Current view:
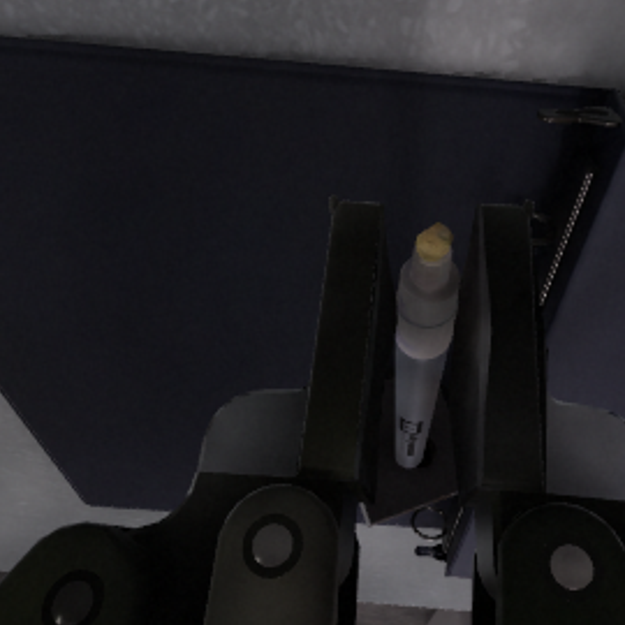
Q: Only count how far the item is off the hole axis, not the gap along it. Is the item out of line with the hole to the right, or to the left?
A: left
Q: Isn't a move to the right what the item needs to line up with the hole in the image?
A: Yes
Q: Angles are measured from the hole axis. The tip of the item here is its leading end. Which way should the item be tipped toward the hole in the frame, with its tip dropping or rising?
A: rising
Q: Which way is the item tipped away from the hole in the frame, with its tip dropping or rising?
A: dropping
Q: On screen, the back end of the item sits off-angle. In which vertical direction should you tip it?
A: Down
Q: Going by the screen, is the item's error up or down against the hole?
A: The error is down on the screen.
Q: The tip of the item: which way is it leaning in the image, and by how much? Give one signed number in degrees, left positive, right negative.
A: -5°
